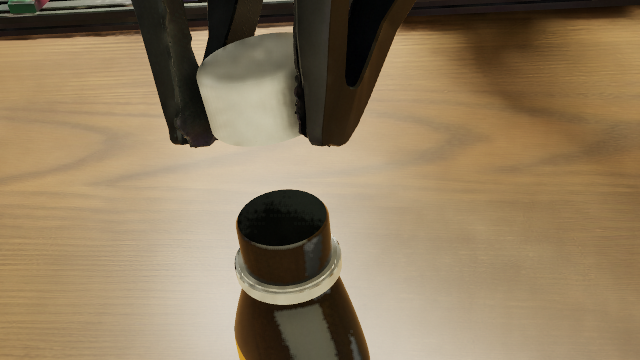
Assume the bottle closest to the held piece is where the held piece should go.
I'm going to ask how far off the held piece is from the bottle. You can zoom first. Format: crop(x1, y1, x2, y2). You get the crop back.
crop(200, 0, 540, 340)
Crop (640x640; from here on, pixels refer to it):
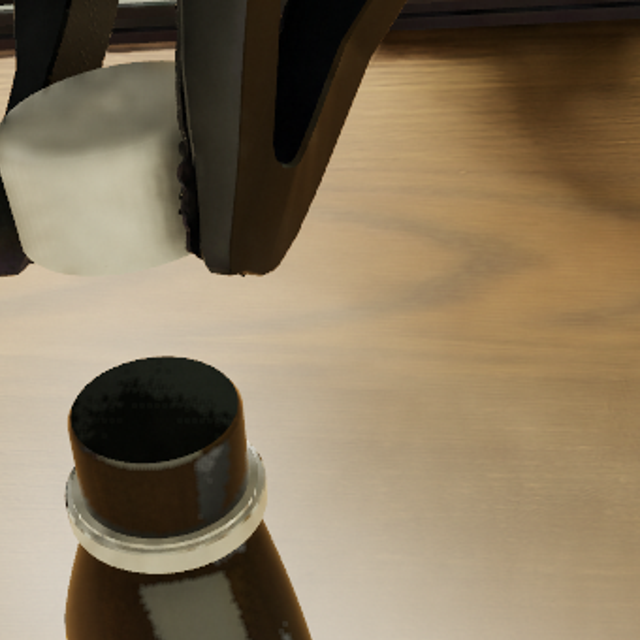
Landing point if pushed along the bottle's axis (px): [161, 398]
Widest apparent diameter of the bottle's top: 178 px
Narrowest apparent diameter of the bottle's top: 110 px

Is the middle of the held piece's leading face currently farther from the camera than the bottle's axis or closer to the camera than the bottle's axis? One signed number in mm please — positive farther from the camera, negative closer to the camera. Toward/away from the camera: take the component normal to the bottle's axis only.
+2

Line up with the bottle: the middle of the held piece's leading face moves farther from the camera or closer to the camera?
Closer
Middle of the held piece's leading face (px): [136, 215]
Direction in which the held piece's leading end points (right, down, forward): [0.19, 0.83, 0.53]
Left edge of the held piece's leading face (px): [22, 242]
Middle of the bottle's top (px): [154, 407]
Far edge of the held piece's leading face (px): [129, 167]

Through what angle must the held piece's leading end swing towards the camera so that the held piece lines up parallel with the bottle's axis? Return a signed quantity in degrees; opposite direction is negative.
-4

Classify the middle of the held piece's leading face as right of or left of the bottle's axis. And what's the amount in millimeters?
Right, 1 mm
